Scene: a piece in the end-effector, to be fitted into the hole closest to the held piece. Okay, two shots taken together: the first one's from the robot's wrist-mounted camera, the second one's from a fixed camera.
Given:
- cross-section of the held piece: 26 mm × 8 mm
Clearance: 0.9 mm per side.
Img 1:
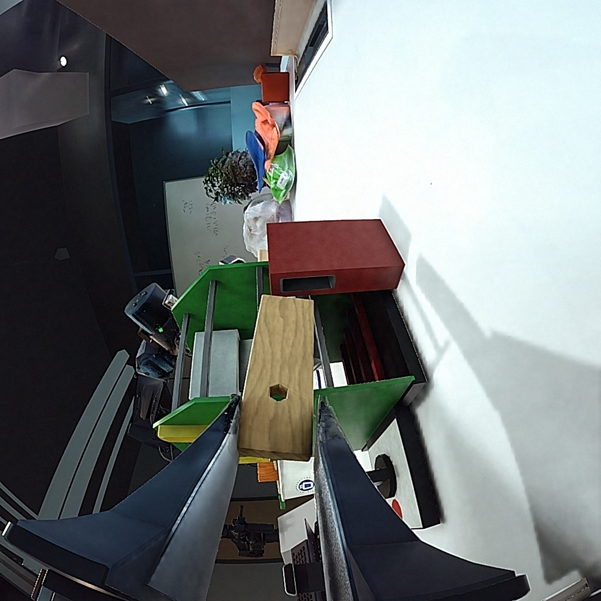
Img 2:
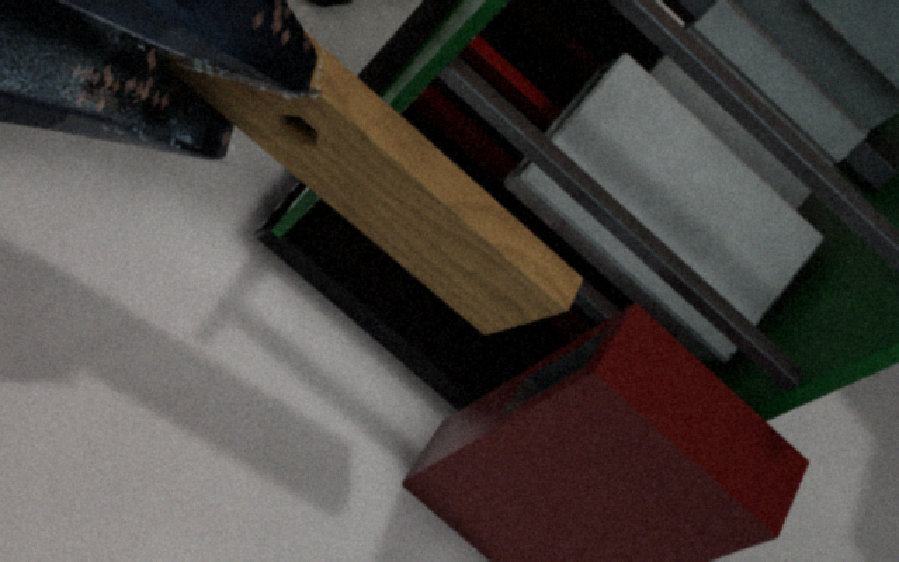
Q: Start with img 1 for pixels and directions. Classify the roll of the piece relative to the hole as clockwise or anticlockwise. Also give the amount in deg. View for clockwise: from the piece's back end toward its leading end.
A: 6.1° clockwise

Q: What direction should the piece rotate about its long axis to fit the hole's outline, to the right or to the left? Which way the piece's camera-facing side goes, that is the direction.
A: Left

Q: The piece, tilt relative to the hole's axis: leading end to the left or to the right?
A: Right

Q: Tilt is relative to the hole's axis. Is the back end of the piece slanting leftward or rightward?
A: It slants leftward.

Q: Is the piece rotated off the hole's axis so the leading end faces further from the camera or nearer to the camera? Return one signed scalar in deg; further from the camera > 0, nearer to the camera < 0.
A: 9.5

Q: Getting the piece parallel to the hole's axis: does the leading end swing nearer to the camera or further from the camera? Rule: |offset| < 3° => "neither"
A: Nearer

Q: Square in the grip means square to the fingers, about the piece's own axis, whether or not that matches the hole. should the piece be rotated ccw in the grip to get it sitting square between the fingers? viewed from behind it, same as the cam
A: yes

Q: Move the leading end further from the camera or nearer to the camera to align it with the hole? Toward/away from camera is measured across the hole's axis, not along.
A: Further

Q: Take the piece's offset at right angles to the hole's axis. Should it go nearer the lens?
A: No
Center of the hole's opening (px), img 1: (308, 283)
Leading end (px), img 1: (287, 302)
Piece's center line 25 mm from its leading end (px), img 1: (283, 338)
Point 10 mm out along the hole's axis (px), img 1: (310, 297)
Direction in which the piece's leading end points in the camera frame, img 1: [0.03, -0.64, 0.77]
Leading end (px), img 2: (533, 308)
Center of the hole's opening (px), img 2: (553, 372)
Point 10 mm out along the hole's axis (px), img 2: (516, 339)
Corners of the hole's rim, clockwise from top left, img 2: (526, 378), (604, 331), (583, 366), (505, 412)
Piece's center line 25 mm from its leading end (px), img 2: (438, 226)
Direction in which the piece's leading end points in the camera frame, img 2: [0.72, 0.61, 0.34]
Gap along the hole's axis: 1.37 cm
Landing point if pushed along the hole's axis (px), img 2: (586, 356)
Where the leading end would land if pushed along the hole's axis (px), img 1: (285, 283)

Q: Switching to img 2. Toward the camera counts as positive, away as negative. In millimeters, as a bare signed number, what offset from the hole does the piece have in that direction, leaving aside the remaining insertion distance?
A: 10.7

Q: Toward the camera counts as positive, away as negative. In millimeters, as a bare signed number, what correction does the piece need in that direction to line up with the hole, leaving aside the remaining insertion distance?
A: -10.7
